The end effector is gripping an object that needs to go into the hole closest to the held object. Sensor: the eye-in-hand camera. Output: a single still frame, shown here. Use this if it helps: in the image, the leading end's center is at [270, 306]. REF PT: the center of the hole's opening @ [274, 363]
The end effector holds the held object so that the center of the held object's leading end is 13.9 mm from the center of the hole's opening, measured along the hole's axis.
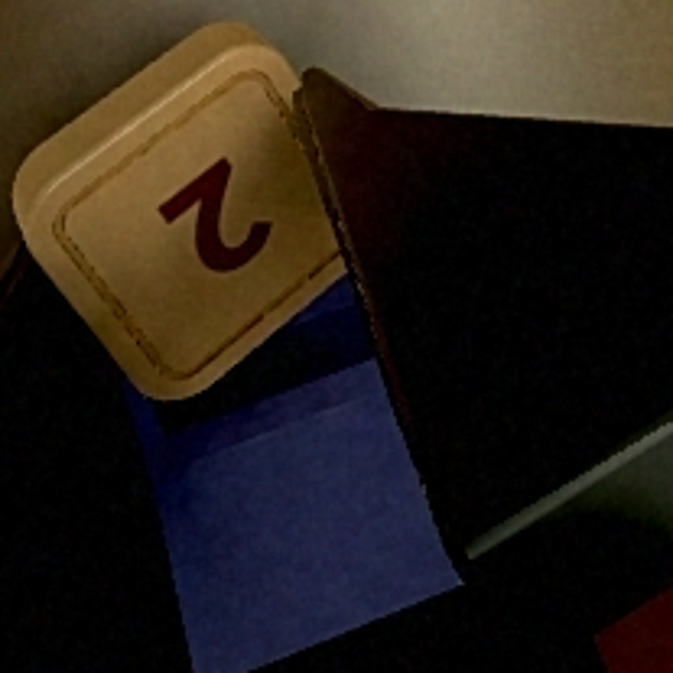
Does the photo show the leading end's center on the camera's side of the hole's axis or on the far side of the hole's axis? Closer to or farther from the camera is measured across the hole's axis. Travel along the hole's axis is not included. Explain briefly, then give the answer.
Leading end at [270, 306], hole at [274, 363]
Gap along the axis ≈ 13.9 mm
Pushed straight in, it lands at [304, 413]
Its miss has a component of 57.5 px towards the camera
Scale that way ≈ 6.84 px/mm
Offset = 57.5 / 6.84 = 8.4 mm
Answer: Camera's side
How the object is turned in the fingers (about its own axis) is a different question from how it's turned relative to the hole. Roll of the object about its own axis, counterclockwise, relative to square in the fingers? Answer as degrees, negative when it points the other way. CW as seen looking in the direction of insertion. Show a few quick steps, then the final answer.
Across its leading end, its midline runs from [169, 390] to [366, 227]
Square in the fingers, that would run from [164, 371] to [376, 242]
So it's rolled about 13° counterclockwise
Answer: 13
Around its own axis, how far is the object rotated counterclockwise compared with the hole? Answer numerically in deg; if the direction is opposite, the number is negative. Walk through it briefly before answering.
Across its leading end, its midline runs from [169, 390] to [366, 227]
Matched to the hole, that would run from [164, 371] to [376, 242]
So it's rolled about 13° counterclockwise
Answer: 13
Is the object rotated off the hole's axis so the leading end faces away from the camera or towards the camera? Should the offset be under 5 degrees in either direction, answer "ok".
ok
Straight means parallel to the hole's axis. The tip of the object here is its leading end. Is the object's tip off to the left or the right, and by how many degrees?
The right, 14°
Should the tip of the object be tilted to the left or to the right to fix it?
The tip should be tilted to the left.
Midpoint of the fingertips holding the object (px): [245, 269]
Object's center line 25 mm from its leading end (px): [144, 125]
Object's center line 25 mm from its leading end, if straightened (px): [203, 93]
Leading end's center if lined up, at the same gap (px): [242, 261]
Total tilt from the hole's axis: 14 degrees
